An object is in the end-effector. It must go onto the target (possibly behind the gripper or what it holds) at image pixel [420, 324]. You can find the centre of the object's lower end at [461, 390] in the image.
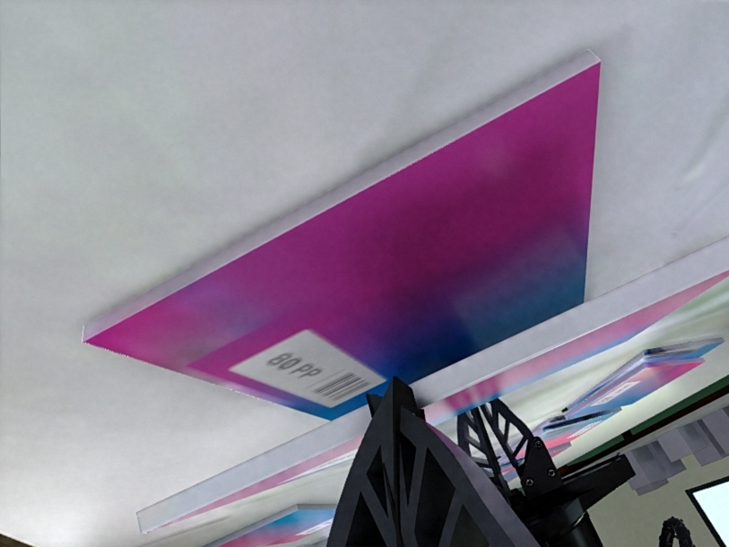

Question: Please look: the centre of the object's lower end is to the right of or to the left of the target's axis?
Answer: Right

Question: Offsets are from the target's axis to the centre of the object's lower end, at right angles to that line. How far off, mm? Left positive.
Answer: -6.6 mm

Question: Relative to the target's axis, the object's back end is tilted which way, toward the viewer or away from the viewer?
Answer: Away

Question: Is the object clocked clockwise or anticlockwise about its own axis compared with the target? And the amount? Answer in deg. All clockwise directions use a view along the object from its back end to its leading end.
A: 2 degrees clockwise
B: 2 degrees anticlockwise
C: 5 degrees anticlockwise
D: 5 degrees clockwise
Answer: C

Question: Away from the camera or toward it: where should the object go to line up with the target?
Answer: Toward it

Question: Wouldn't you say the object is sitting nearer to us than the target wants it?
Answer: No

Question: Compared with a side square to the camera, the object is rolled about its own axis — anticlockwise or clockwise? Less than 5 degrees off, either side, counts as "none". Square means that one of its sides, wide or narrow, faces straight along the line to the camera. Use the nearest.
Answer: Anticlockwise

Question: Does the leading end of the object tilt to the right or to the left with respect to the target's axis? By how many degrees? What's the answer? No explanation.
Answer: 1 degree left

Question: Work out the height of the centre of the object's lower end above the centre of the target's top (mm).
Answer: 42.8

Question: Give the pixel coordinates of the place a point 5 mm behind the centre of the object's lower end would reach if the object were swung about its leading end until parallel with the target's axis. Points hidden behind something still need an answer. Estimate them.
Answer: [465, 399]

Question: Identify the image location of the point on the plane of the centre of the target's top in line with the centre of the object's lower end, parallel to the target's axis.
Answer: [433, 322]

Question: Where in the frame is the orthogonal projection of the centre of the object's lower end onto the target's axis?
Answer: [448, 394]
